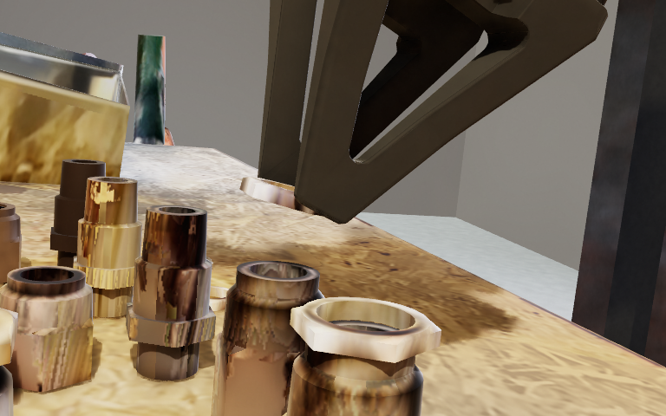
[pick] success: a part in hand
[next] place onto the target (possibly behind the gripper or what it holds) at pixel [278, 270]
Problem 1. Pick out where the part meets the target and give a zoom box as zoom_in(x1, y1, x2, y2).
zoom_in(150, 140, 360, 350)
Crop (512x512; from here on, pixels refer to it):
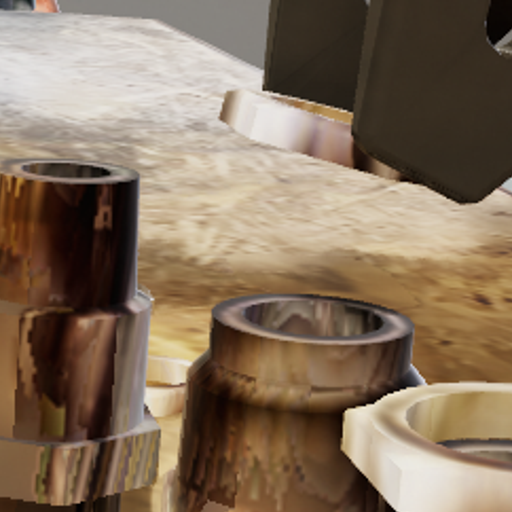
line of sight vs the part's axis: 85.6°

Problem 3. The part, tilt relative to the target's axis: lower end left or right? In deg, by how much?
left, 10.5°

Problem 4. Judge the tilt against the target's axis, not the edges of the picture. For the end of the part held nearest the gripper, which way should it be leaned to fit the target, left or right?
left
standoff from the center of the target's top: 0.0165 m

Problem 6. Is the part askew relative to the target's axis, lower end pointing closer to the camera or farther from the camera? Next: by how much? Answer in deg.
closer, 4.1°

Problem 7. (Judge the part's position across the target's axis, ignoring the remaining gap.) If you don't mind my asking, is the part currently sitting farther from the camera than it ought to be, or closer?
farther

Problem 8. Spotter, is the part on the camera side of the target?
No
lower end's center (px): x=347, y=156
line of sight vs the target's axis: 76.1°
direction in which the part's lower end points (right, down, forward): [-0.27, 0.96, 0.07]
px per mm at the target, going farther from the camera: 2.3
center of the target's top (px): x=313, y=317
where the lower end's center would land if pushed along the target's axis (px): x=334, y=309
